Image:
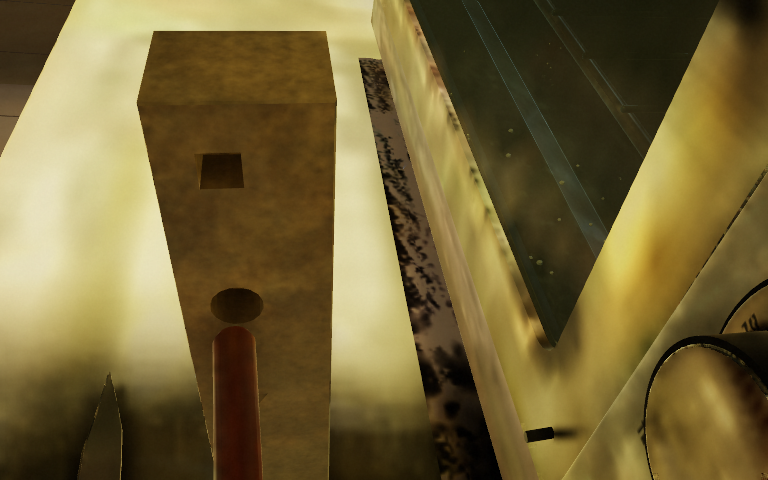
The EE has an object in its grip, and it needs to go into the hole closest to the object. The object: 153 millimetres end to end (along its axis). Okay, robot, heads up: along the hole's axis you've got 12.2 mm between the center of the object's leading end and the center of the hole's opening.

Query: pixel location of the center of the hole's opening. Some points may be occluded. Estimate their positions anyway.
(236, 306)
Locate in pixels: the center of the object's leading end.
(234, 335)
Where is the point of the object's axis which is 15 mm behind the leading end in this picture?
(236, 400)
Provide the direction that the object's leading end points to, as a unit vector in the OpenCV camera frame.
[-0.16, -0.76, 0.62]
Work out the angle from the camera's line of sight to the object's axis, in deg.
58
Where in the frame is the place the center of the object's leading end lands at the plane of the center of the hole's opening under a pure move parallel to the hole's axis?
(235, 292)
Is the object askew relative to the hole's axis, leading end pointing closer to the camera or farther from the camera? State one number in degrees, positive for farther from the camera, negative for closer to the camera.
-7
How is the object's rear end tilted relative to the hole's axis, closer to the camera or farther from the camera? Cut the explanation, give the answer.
Farther
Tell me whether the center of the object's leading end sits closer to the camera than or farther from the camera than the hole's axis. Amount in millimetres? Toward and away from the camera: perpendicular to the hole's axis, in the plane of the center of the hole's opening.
4.7 mm closer
